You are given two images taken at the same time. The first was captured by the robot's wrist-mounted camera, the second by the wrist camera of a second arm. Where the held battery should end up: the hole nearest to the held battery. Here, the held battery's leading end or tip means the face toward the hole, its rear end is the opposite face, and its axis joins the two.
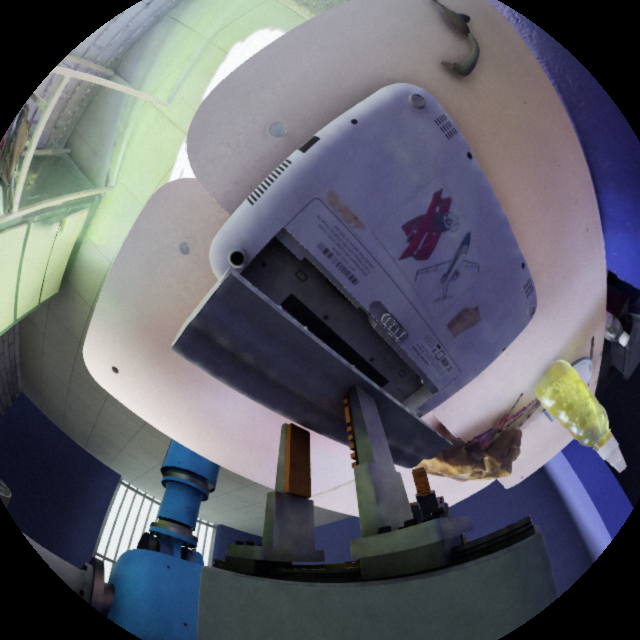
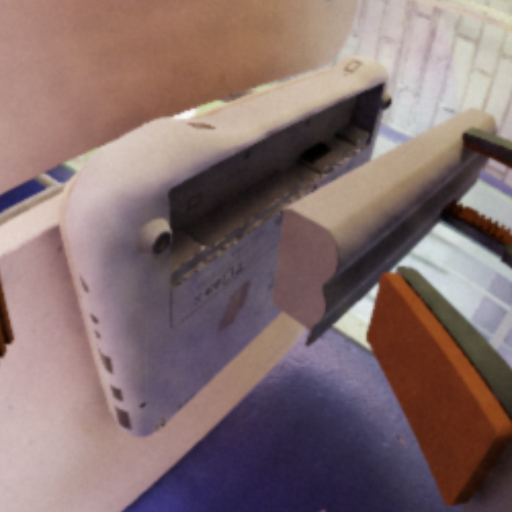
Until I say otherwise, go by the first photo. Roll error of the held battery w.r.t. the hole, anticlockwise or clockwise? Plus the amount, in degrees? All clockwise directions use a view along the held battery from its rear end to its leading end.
clockwise, 1°
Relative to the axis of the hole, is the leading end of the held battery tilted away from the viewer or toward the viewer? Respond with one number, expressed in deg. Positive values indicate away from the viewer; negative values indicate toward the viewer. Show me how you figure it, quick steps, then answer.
Leading end at (350, 400)
10 mm back along its center line: (352, 414)
If it were straight, that would be at (352, 412)
The difference has a component of 1.4 px away from the viewer
At about 1.09 px/mm, that's 1.4 / 1.09 = 1.3 mm
Its rear end leans asin(1.3 / 10) = 7° that way, so its leading end points toward the viewer
Answer: -7
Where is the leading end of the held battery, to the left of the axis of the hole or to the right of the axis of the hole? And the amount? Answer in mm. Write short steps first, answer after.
Leading end at (350, 400), hole at (358, 348)
Gap along the axis ≈ 51.2 mm
Pushed straight in, it lands at (340, 352)
Its miss has a component of 18.6 px to the left
Scale that way ≈ 1.31 px/mm
Offset = 18.6 / 1.31 = 14.2 mm
Answer: left, 14.2 mm
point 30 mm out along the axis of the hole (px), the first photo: (366, 373)
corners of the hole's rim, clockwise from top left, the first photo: (283, 226), (440, 390), (399, 419), (232, 281)
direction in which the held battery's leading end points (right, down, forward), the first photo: [-0.07, -0.57, 0.82]
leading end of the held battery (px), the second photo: (406, 172)
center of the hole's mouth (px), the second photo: (307, 156)
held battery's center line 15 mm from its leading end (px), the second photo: (433, 185)
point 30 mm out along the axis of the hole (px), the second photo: (357, 179)
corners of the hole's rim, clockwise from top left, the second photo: (166, 188), (384, 81), (368, 144), (169, 291)
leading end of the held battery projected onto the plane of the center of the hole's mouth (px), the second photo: (317, 131)
